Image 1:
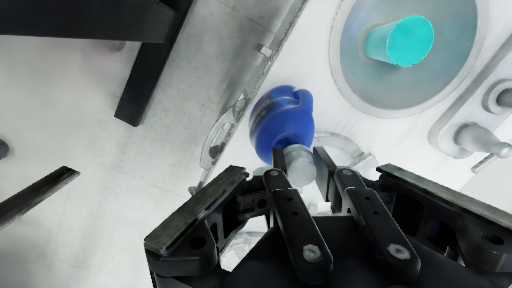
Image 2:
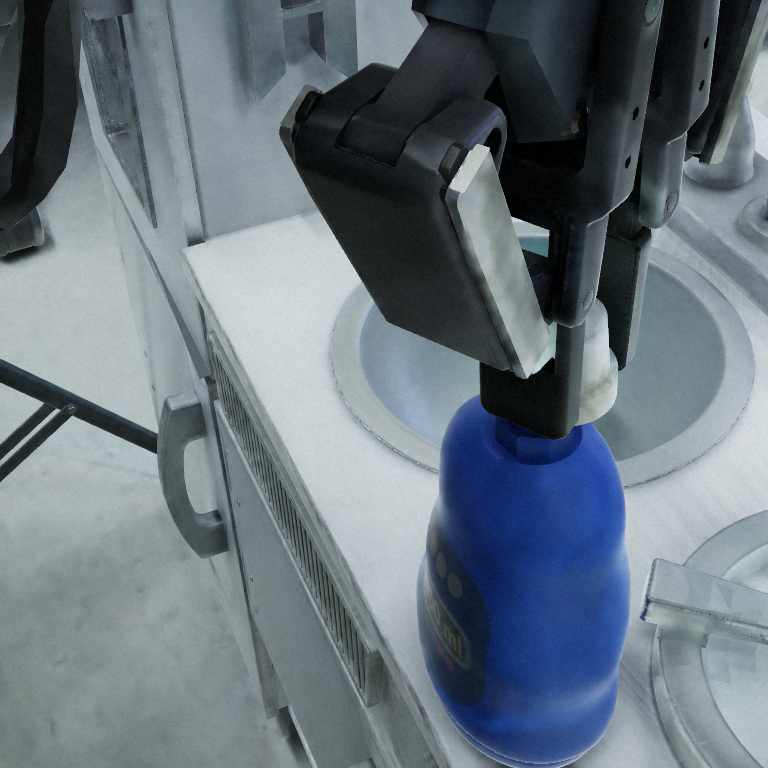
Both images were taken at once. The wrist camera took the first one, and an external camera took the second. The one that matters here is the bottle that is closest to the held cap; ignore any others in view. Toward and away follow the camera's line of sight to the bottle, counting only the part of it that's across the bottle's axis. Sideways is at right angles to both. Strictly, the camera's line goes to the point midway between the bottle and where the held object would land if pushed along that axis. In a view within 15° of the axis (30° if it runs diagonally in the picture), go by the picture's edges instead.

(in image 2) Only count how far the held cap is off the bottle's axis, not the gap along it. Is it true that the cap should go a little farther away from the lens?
No

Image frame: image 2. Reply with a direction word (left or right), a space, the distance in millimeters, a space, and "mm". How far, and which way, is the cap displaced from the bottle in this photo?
right 5.9 mm

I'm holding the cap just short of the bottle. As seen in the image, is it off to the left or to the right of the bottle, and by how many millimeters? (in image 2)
To the right, 5.9 mm

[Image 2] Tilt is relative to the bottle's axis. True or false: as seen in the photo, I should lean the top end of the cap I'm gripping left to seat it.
False
